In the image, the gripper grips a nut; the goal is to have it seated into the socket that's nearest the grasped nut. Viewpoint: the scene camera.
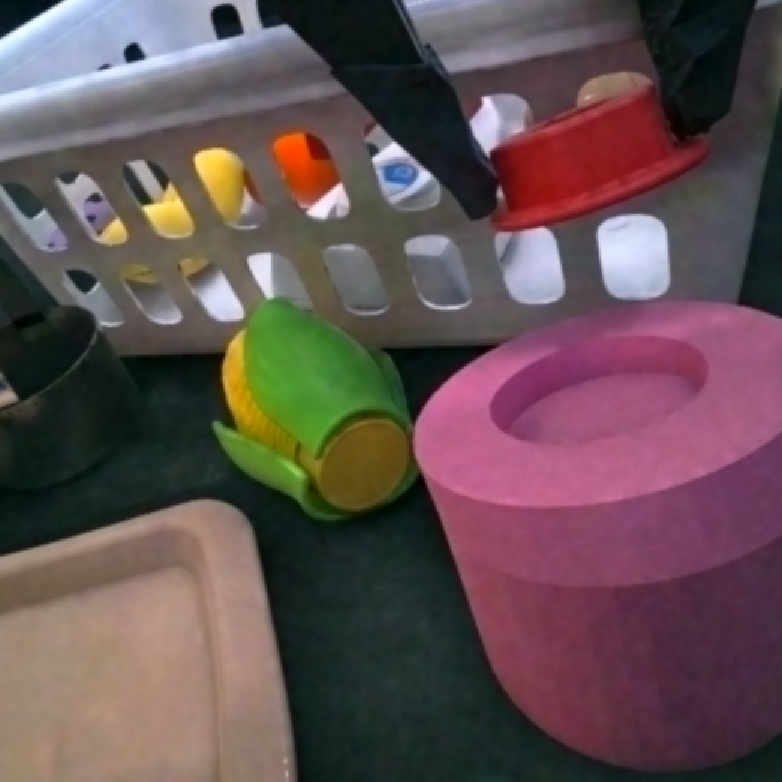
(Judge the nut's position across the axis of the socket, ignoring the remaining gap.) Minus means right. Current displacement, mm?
-9.5 mm
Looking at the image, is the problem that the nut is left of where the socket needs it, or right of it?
It's right of it.
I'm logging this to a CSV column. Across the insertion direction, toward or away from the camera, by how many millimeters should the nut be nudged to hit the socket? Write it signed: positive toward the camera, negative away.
6.0
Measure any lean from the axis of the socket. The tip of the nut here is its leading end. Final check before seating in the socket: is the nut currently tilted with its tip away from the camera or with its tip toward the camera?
It is tilted with its tip 4° toward the camera.
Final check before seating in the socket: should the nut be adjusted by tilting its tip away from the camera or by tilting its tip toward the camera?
It should be adjusted by tilting its tip 4° away from the camera.
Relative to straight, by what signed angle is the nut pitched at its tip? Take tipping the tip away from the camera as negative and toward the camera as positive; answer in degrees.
+4°
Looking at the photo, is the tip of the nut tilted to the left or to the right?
To the right.
